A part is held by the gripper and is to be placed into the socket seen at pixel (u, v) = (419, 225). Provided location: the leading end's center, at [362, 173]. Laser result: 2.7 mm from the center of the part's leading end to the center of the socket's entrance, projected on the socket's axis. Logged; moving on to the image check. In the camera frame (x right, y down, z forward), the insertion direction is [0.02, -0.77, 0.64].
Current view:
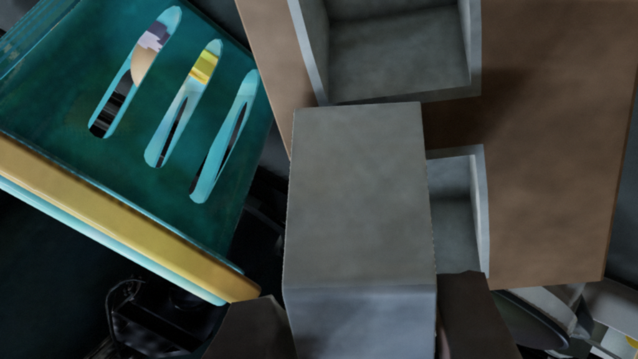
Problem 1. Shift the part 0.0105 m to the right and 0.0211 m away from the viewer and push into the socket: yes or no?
No. Roll the part 5.5° anticlockwise, as seen from its tail end. Then make that move, and push it straight in.
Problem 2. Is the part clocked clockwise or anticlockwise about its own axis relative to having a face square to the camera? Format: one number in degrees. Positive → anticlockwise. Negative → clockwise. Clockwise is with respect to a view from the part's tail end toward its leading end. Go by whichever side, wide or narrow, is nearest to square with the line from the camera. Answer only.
2.5
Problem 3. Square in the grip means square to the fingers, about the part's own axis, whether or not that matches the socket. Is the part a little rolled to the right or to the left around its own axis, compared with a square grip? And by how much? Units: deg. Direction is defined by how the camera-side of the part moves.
left, 0.5°
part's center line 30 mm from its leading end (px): [364, 313]
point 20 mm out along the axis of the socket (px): [426, 308]
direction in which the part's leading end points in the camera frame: [0.03, -0.76, 0.65]
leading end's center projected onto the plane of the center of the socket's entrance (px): [362, 162]
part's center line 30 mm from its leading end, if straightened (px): [366, 314]
